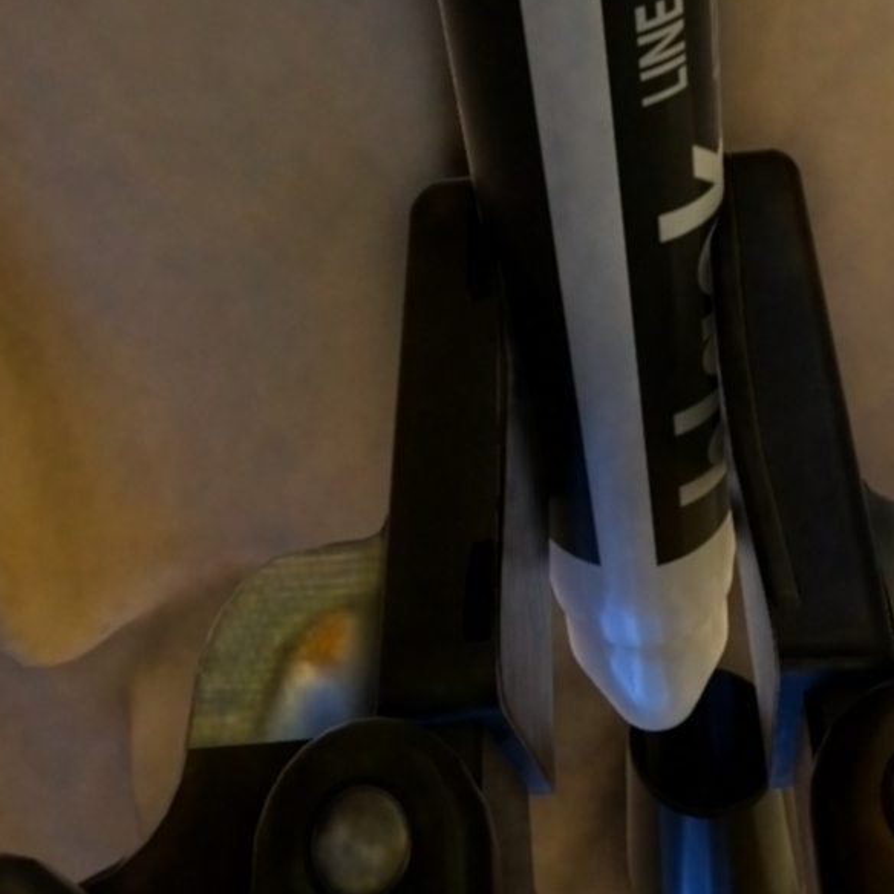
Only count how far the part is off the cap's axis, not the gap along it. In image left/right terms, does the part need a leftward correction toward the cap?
No

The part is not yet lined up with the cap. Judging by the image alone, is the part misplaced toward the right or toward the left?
Toward the left

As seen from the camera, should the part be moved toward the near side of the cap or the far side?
far

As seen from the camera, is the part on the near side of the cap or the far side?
near

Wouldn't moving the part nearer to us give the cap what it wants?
No
